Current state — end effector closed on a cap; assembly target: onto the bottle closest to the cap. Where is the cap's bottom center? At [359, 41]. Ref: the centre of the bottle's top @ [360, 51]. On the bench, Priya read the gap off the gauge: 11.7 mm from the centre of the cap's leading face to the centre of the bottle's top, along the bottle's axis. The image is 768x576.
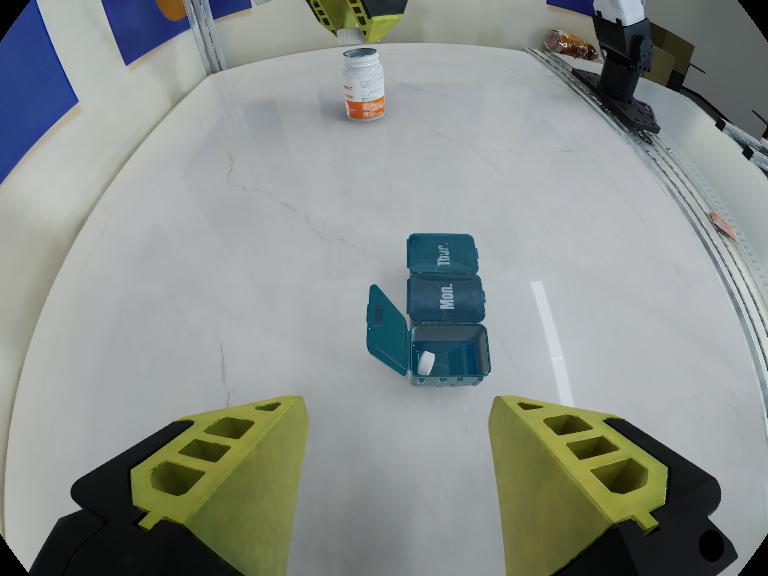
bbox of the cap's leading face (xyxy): [338, 38, 380, 44]
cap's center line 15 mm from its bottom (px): [357, 28]
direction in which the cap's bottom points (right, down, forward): [0.05, 0.62, 0.78]
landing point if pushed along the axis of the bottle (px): [360, 51]
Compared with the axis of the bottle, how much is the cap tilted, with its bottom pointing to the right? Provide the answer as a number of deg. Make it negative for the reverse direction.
0
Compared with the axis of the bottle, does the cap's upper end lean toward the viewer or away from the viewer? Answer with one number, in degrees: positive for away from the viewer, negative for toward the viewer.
6
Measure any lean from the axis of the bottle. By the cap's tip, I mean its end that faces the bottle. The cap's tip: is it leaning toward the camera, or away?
toward
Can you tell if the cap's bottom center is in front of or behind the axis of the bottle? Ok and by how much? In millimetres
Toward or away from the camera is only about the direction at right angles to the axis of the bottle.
Hard to tell from this view: probably between 4.0 mm in front and 15.0 mm behind. I'd look again from closer, or from another side.
